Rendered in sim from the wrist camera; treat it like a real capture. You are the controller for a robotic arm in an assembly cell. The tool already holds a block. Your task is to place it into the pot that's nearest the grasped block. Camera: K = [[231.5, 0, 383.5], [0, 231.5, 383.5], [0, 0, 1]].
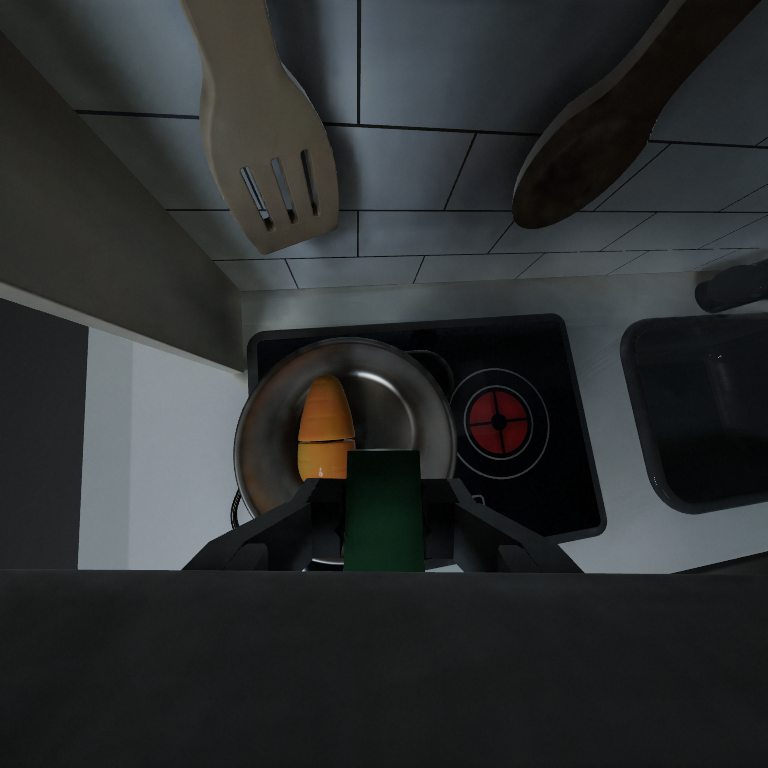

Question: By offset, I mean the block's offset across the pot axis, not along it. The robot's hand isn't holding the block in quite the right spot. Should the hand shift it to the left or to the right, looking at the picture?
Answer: It should shift it to the left.
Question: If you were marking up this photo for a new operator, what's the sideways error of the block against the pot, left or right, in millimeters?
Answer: Right, 13 mm
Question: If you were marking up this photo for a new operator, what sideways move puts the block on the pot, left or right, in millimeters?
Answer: Left, 13 mm
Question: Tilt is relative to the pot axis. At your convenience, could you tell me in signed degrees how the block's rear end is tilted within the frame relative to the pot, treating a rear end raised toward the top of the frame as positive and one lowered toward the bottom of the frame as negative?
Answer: +7°
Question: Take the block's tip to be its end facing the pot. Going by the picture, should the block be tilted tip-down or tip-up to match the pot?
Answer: tip-up
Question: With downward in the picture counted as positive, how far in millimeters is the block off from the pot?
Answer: +21 mm
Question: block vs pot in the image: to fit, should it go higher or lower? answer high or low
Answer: high
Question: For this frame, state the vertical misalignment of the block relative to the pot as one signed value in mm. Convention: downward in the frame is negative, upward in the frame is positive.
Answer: -21 mm
